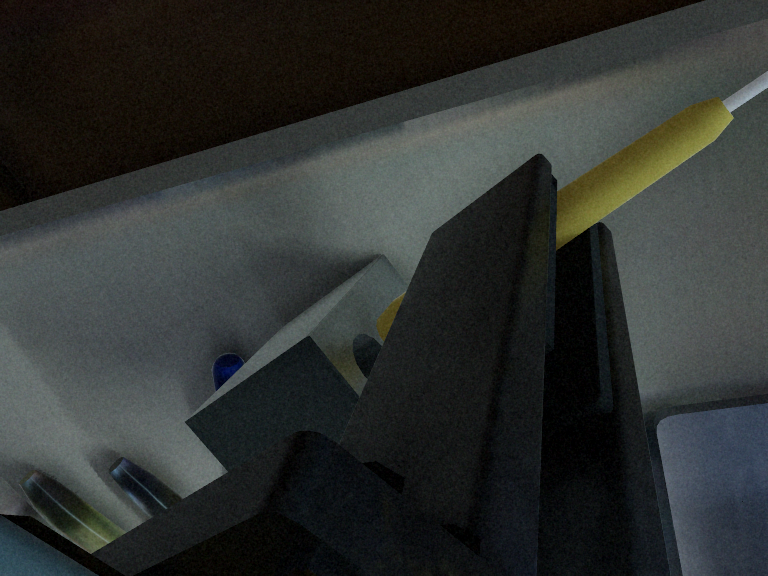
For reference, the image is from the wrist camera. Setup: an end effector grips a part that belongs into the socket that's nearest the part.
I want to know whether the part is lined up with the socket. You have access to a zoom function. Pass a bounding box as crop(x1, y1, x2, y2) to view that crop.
crop(290, 290, 440, 440)
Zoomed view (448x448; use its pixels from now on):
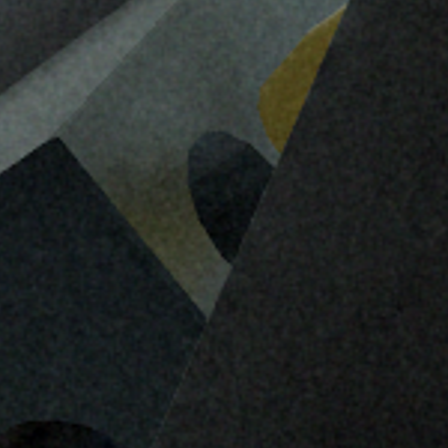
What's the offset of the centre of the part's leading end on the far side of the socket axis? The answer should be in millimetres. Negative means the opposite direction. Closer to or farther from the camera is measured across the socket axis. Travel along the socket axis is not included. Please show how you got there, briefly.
Leading end at (283, 135), socket at (250, 210)
Gap along the axis ≈ 4.2 mm
Pushed straight in, it lands at (246, 159)
Its miss has a component of 24.3 px away from the camera
Scale that way ≈ 6.33 px/mm
Offset = 24.3 / 6.33 = 3.8 mm
Answer: +3.8
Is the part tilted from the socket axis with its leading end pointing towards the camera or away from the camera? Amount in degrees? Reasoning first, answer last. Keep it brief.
If it were straight, the part would be seen about 61° from end-on
It's seen about 54° from end-on
Its tail end leans 61 - 54 = 7° towards the camera, so its leading end points away from the camera
Answer: away, 7°
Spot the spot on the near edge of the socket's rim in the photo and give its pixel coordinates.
(208, 238)
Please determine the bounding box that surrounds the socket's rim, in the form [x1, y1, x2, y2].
[187, 131, 310, 292]
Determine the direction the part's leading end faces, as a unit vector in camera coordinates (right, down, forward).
[-0.67, 0.49, 0.55]
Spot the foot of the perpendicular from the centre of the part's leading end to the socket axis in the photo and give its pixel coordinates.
(288, 187)
